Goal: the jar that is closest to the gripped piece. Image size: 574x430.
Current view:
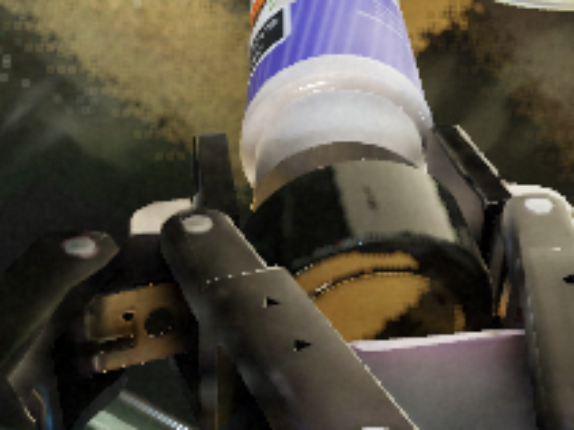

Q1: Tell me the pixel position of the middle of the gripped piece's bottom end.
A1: x=351, y=255

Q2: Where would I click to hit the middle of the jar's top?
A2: x=342, y=212

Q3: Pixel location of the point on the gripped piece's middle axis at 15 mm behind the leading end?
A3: x=366, y=313

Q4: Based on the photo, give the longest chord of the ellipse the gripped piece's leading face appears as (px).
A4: 234

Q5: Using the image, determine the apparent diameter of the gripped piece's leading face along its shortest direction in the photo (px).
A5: 170

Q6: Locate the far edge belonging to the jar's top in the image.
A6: x=346, y=272

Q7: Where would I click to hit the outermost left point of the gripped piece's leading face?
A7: x=234, y=273

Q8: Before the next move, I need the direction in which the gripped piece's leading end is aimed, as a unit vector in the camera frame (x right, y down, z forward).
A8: [0.00, -0.47, 0.88]

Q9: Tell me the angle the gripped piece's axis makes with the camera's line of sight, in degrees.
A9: 44

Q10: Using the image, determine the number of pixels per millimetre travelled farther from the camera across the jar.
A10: 3.4

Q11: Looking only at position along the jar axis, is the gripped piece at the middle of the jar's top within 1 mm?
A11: no

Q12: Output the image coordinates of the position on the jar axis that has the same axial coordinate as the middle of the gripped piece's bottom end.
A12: x=346, y=279

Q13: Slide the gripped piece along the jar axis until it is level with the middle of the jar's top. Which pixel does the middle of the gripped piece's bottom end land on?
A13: x=346, y=189

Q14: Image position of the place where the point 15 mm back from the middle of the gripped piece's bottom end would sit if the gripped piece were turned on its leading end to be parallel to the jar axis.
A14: x=355, y=319

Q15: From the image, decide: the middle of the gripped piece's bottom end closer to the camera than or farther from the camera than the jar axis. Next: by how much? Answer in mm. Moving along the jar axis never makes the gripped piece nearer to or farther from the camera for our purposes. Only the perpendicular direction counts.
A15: 6.7 mm closer

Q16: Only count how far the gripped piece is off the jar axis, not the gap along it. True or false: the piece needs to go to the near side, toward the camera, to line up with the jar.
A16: False

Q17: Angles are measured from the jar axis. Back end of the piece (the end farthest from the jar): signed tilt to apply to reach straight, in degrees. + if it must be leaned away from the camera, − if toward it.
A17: 5°

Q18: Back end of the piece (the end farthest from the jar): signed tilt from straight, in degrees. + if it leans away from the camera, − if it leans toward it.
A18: -5°

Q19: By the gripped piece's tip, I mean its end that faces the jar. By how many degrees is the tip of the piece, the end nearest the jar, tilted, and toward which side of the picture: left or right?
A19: 7° to the left
